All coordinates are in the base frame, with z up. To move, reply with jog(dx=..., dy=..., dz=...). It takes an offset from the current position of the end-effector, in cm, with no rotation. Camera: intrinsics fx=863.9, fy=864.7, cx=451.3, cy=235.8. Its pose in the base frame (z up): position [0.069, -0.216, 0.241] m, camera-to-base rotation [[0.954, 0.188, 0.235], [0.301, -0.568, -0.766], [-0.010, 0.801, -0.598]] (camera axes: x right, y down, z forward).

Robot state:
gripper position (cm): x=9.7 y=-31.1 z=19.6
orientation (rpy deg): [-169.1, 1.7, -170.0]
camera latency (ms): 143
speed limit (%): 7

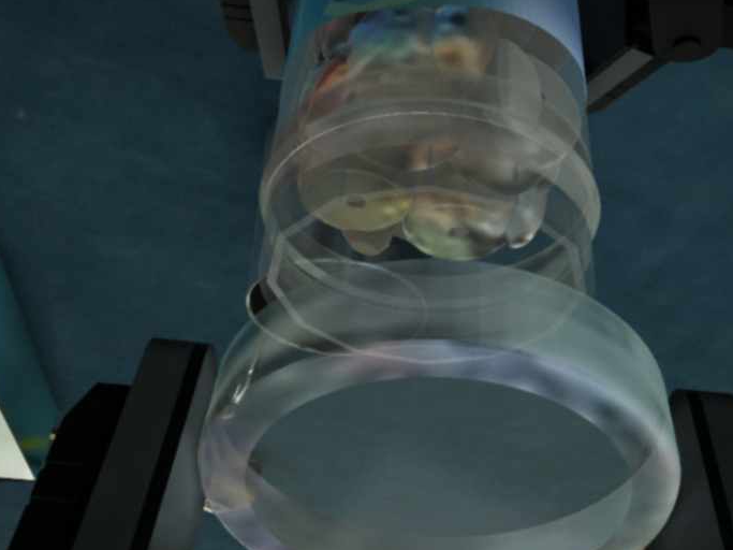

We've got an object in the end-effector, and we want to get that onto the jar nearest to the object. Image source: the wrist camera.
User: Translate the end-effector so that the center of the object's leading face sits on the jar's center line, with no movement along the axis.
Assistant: jog(dx=0.0, dy=-1.2, dz=0.0)
